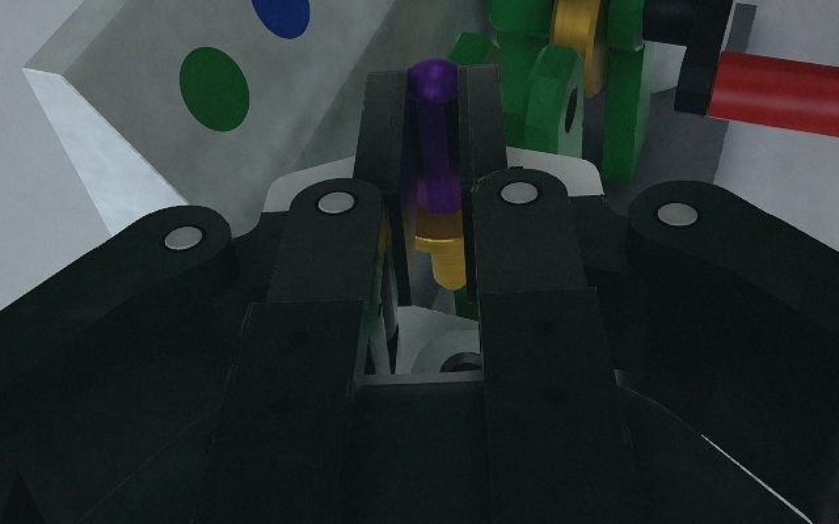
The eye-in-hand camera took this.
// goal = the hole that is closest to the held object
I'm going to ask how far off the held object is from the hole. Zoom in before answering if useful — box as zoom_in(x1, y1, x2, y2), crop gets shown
zoom_in(330, 110, 650, 430)
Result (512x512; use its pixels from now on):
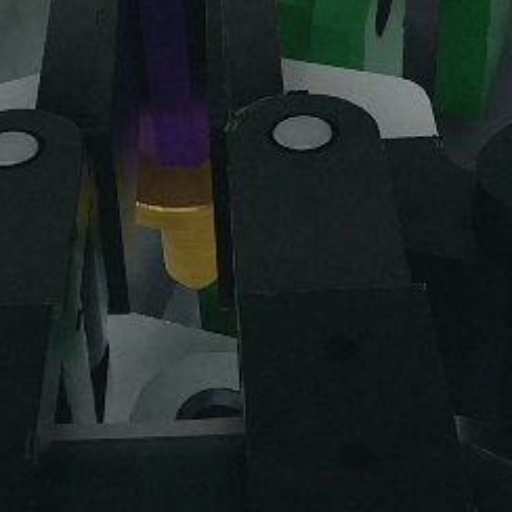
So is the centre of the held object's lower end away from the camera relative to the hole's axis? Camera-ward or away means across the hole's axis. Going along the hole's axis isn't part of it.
yes
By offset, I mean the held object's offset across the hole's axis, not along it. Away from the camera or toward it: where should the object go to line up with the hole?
Toward it
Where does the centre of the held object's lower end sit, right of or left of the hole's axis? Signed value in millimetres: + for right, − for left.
0
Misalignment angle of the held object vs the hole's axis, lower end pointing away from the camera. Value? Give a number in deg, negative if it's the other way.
1
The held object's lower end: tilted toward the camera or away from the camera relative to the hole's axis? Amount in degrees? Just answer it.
1° away
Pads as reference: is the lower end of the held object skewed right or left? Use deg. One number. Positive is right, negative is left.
1
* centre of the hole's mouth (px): (217, 423)
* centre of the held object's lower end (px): (197, 274)
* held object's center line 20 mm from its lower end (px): (187, 175)
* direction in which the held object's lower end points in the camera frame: [0.09, 0.61, 0.78]
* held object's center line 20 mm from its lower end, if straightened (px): (185, 173)
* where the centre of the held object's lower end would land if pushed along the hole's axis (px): (211, 400)
